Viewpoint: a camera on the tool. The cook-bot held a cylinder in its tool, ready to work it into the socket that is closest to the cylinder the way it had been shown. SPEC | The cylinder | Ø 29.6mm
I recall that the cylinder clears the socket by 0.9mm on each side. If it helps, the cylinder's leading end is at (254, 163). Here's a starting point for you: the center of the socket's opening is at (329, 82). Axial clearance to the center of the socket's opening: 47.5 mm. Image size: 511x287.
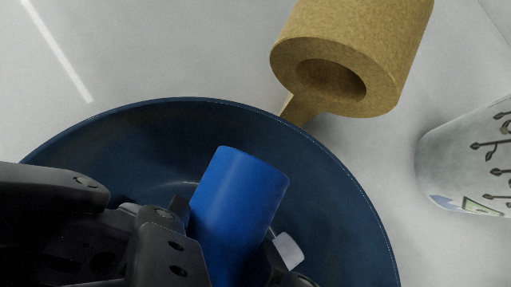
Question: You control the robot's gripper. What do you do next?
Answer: Swing the cylinder's back end 4° nearer to the camera, pivoting on its leading end. Shift the cylinder 14 mm to the right and 6 mm further from the camera. Then guide it straight in.
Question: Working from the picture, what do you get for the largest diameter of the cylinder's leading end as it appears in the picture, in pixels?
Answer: 80
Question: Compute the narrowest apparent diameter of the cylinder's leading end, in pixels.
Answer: 13
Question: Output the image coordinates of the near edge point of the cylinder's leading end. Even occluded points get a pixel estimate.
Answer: (255, 156)
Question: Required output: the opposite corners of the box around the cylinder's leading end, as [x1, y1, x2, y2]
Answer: [218, 144, 290, 181]
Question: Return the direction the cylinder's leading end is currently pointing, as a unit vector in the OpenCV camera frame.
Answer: [0.43, -0.88, 0.21]
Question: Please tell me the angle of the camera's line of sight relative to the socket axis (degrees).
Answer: 60
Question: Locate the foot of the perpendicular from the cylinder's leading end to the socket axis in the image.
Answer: (285, 182)
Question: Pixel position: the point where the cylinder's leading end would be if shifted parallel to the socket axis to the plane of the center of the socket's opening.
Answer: (303, 62)
